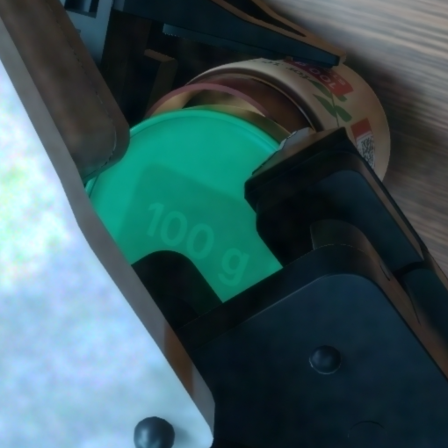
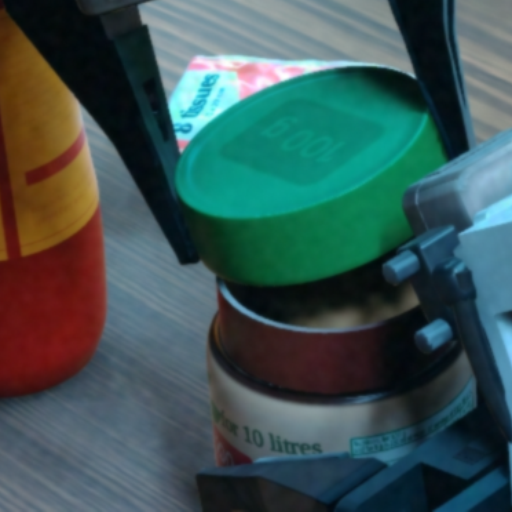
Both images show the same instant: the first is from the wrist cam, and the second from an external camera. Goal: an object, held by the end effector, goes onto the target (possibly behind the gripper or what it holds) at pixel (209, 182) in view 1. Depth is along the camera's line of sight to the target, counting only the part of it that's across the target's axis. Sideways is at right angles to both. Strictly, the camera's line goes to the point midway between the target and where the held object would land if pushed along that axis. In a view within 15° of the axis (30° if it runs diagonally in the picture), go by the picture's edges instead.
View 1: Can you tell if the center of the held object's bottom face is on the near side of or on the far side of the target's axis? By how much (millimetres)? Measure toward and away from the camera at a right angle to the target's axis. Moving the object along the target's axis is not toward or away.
2 mm to the near side
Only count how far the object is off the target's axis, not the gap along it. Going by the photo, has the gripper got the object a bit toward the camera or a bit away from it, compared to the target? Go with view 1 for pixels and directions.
A bit toward the camera, 2 mm.
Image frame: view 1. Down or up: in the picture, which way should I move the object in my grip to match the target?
up
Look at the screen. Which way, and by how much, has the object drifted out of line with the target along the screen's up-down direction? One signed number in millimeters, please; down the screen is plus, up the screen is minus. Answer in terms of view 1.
+12 mm
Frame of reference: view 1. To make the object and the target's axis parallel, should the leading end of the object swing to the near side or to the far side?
Near side
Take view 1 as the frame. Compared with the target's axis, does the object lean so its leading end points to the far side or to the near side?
Far side
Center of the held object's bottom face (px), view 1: [215, 225]
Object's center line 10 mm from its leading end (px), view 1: [205, 232]
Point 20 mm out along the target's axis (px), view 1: [173, 199]
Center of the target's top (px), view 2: [334, 264]
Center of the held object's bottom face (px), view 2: [325, 205]
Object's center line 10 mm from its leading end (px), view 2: [313, 172]
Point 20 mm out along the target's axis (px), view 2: [330, 194]
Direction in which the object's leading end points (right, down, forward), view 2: [0.31, 0.81, 0.50]
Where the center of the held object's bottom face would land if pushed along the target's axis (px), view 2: [327, 239]
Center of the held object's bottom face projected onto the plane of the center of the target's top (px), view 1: [231, 215]
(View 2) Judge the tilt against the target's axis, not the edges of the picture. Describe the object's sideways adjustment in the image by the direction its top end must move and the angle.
Right, 15°
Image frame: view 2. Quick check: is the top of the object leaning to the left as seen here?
Yes.
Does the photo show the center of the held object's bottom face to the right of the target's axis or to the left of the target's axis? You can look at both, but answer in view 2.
Left
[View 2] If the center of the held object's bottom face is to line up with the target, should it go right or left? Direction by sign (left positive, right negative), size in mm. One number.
-1
